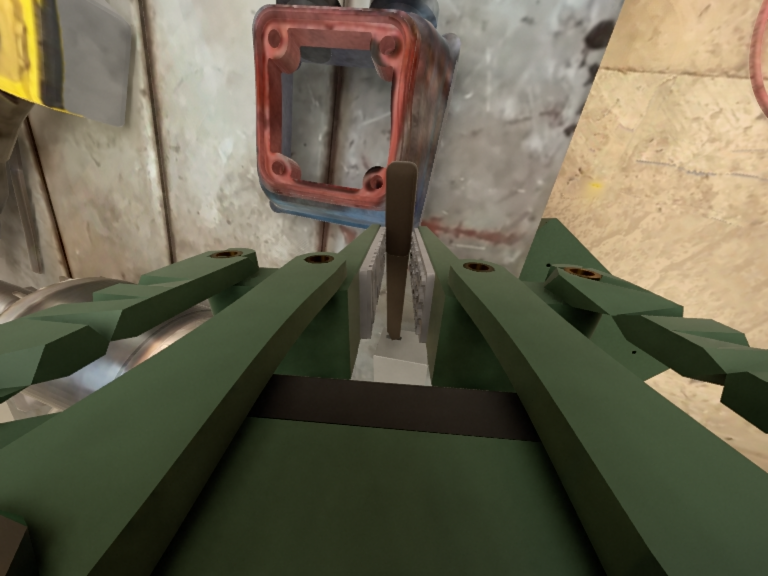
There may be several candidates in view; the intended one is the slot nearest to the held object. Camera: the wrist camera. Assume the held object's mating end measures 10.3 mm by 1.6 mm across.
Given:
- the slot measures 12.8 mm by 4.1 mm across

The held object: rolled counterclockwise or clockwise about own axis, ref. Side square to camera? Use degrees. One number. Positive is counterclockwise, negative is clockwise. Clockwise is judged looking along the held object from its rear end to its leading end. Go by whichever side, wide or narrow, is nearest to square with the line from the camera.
-10
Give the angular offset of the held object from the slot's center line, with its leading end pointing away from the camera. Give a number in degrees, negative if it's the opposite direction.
9
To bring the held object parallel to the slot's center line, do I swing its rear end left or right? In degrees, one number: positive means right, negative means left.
-1
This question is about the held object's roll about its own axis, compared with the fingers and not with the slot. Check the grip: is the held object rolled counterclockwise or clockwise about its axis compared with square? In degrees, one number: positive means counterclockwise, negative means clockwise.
-9
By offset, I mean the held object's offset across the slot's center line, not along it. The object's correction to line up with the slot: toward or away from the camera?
Away
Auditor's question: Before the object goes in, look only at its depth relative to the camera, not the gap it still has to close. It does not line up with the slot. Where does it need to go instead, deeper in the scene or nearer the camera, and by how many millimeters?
Deeper in the scene, 7.2 mm
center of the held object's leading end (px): (393, 339)
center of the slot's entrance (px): (393, 337)
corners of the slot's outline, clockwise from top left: (386, 334), (401, 337), (401, 340), (385, 338)
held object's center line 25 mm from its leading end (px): (394, 317)
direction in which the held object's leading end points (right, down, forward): [-0.01, 0.78, 0.63]
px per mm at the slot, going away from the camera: 0.9
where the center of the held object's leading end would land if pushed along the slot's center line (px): (392, 343)
